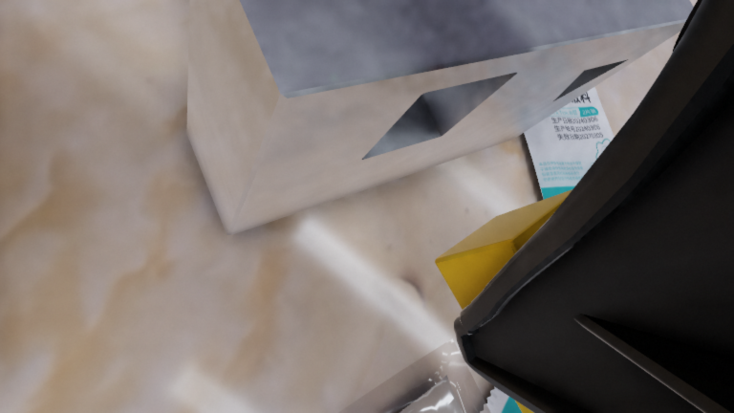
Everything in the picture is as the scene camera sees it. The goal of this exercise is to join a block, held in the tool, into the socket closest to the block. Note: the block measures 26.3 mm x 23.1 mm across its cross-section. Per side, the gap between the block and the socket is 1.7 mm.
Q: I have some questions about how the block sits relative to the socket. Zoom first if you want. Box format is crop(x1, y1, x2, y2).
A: crop(260, 0, 640, 380)
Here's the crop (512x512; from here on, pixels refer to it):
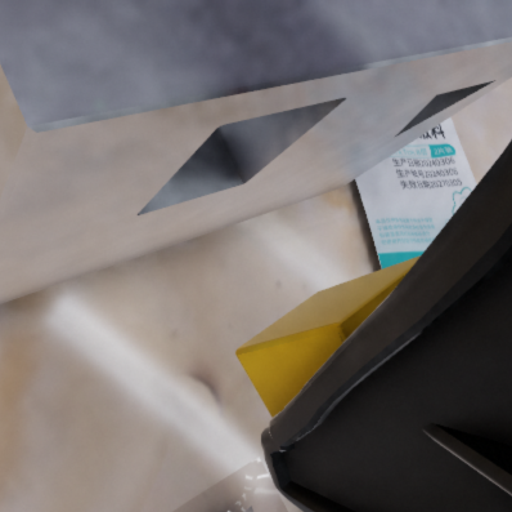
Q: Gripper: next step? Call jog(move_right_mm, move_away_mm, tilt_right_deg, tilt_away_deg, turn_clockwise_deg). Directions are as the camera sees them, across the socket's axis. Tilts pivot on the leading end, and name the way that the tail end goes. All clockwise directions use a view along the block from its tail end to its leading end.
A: jog(-2.9, 0.2, -4, -8, 2)
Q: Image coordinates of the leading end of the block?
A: (325, 304)
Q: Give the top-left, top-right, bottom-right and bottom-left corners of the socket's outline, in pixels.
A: (219, 125), (348, 96), (244, 183), (135, 216)
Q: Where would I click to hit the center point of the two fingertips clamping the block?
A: (319, 365)
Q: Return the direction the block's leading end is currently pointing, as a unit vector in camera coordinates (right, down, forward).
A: [-0.50, -0.86, 0.03]
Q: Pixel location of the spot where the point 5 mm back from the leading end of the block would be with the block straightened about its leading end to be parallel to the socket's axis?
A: (340, 332)
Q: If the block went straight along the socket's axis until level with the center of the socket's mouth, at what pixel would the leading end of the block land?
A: (250, 152)
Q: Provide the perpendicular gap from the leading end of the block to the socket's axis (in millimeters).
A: 3 mm
